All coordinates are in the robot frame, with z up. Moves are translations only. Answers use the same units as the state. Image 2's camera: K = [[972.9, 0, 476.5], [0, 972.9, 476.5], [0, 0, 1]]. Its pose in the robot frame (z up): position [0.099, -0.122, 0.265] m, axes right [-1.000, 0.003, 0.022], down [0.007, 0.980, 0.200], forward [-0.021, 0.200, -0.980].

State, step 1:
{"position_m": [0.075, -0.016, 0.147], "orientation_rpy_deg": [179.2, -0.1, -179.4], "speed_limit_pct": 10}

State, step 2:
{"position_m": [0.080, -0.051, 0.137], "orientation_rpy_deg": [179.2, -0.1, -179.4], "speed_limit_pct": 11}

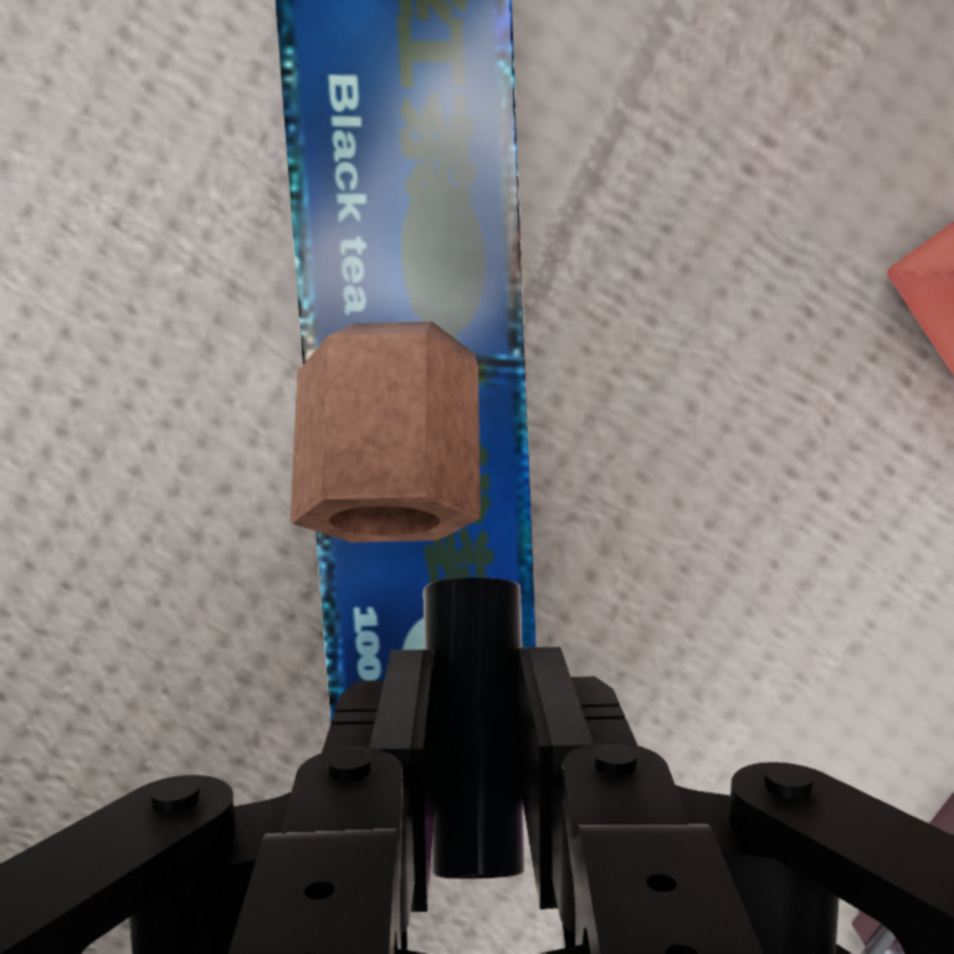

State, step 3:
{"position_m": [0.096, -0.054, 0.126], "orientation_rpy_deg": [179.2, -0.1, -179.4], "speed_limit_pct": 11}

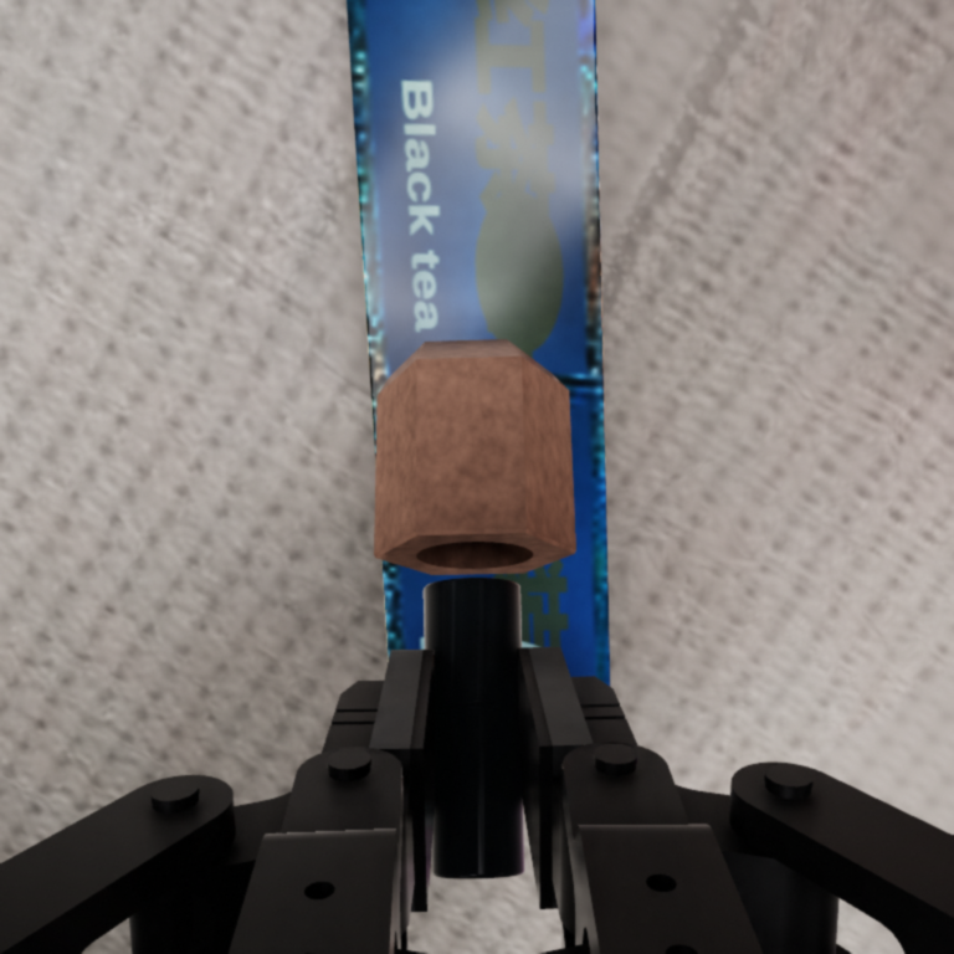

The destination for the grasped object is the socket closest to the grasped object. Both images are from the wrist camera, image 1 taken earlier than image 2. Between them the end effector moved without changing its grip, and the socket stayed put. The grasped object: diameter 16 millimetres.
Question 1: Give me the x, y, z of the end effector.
[0.096, -0.054, 0.126]

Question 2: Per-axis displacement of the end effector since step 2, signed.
[0.016, -0.003, -0.011]
